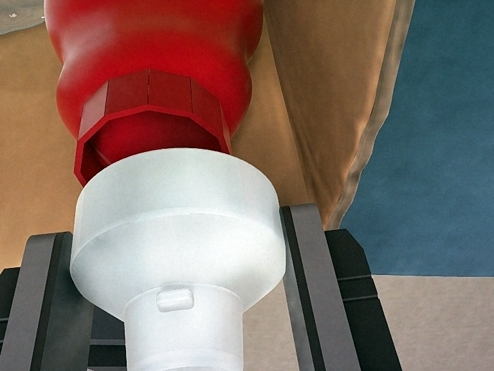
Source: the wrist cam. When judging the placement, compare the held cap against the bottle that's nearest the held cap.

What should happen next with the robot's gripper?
Swing the held cap's rear end 7 degrees nearer to the camera, pivoting on its leading end. Move the held cap 0.5 cm to the left. Then slide it straight on.
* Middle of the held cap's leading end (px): (179, 213)
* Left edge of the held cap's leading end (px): (77, 216)
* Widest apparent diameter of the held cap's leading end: 202 px
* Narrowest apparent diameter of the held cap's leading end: 117 px
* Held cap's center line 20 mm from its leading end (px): (183, 301)
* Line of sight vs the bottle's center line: 43 degrees
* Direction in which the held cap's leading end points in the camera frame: [-0.11, -0.78, 0.61]
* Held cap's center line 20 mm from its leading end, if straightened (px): (182, 294)
